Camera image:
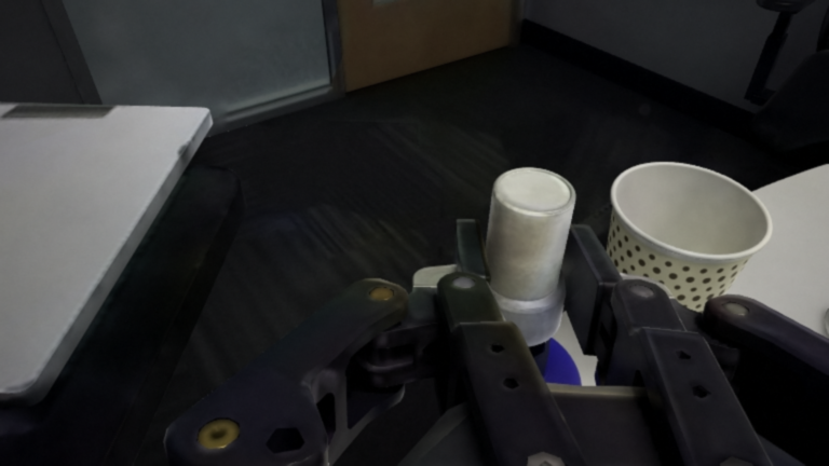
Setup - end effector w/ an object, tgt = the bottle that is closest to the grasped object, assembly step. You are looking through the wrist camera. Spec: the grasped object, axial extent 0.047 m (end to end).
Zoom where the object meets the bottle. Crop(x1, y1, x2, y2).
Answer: crop(360, 60, 730, 430)
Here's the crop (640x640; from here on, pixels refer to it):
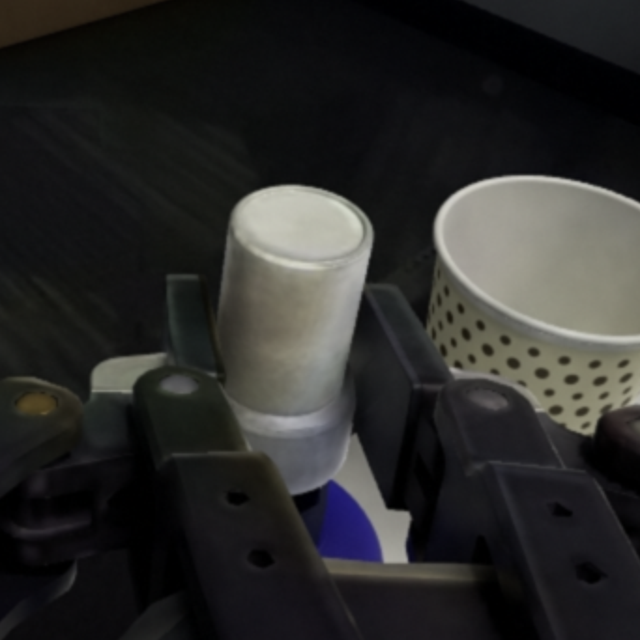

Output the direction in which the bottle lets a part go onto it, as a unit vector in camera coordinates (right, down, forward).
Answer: [0.01, 0.77, 0.64]

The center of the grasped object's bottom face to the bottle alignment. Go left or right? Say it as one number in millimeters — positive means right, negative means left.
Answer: 3

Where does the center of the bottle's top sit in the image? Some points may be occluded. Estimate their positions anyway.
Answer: (272, 479)

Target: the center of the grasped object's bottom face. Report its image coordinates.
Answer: (265, 434)

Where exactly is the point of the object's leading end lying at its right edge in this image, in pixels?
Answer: (347, 450)

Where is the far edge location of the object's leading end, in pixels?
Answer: (274, 380)

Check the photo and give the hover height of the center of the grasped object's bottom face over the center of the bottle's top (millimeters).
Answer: 20

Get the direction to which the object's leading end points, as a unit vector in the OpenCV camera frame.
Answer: [-0.01, 0.77, 0.64]

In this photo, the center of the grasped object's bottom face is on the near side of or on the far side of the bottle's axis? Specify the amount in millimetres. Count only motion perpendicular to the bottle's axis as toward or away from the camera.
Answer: 7 mm to the near side

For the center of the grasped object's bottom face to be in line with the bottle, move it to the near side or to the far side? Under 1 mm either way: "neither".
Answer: far side

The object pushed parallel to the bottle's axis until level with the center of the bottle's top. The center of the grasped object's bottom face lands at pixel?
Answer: (254, 505)

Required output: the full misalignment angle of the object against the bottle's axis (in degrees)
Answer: 1
